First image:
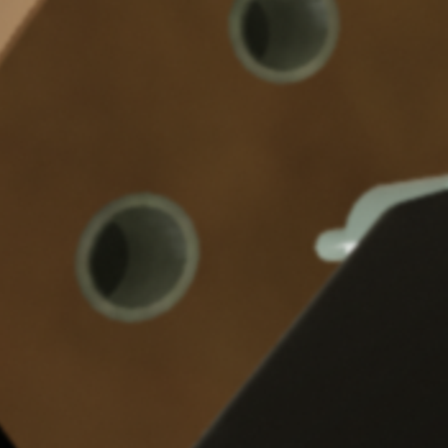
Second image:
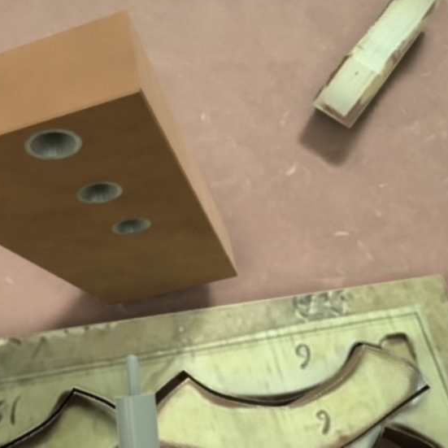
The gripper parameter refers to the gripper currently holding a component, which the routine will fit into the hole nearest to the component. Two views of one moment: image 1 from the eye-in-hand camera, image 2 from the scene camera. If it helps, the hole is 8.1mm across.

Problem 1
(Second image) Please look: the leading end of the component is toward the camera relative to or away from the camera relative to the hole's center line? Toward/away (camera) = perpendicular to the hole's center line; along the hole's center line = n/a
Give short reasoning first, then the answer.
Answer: The second image: leading end at [131, 354], hole at [99, 192]
The first image: leading end at [322, 247], hole at [138, 256]
Let g be the gap along the axis, d the offset away from the second image's camera, and s the offset to the right in the second image
s ≈ 1.9 mm
In the second image it looks 30.2 mm out along the axis: 0.9 g + 0.44 d = 30.2
In the first image it looks -0.1 mm across the axis (down is positive): -0.66 d - 0.75 s = -0.1
Solving: g = 34.5 mm, d = -2.0 mm
Answer: toward
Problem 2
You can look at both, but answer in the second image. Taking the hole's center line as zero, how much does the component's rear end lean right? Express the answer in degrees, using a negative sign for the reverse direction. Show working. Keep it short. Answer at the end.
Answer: Leading end at [131, 354]
10 mm back along its center line: [136, 411]
If it were straight, that would be at [139, 411]
The difference has a component of 3.3 px left
At about 5.64 px/mm, that's 3.3 / 5.64 = 0.6 mm
Its rear end leans asin(0.6 / 10) = 3° that way, so its leading end points right
Answer: -3
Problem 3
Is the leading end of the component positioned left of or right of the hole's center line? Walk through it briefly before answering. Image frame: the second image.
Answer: Leading end at [131, 354], hole at [99, 192]
Gap along the axis ≈ 34.6 mm
Pushed straight in, it lands at [107, 187]
Its miss has a component of 9.0 px right
Scale that way ≈ 4.75 px/mm
Offset = 9.0 / 4.75 = 1.9 mm
Answer: right
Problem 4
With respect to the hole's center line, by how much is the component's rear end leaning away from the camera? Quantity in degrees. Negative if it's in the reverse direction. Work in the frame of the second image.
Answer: +9
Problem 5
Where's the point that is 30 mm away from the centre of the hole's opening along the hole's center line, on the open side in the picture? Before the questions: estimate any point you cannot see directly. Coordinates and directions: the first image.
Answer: [325, 248]
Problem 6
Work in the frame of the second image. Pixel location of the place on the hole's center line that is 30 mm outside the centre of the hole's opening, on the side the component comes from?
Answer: [118, 333]
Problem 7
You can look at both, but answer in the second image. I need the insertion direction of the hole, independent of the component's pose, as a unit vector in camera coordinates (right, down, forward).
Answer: [-0.16, -0.91, 0.39]
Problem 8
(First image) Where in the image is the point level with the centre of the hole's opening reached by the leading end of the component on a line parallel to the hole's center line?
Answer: [104, 256]
